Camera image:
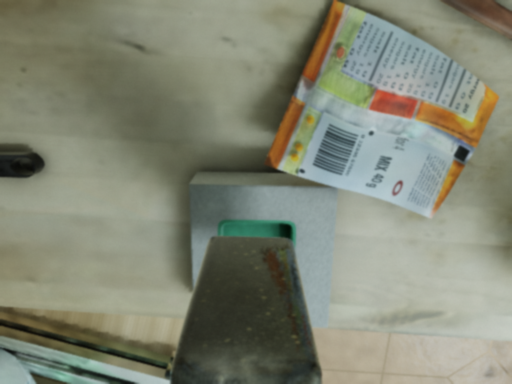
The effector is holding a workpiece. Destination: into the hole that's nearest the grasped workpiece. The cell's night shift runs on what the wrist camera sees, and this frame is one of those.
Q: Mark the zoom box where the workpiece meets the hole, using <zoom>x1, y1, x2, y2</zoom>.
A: <zoom>110, 134, 360, 384</zoom>
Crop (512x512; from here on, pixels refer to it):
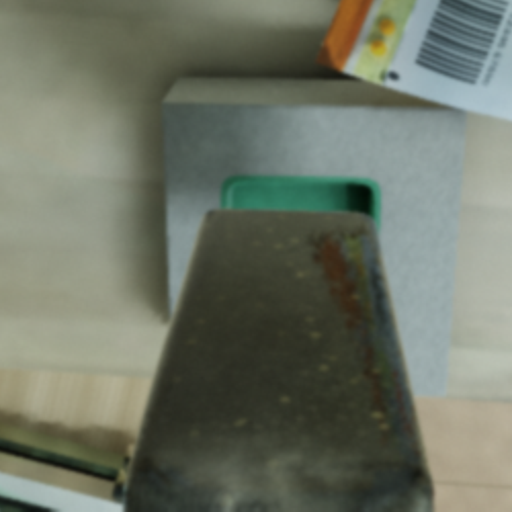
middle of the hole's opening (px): (299, 247)
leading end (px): (286, 284)
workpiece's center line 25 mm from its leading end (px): (285, 327)
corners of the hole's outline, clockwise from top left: (226, 180), (375, 183), (370, 312), (227, 309)
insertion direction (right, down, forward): [0.02, -0.28, 0.96]
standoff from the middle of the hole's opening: 5.20 cm
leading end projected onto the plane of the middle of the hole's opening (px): (291, 217)
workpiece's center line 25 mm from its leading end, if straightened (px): (283, 327)
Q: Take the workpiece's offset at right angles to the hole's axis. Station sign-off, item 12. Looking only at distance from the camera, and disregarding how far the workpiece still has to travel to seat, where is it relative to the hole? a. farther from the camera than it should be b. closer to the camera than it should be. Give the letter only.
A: b
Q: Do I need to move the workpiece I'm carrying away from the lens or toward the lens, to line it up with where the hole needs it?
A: I need to move it away from the lens.
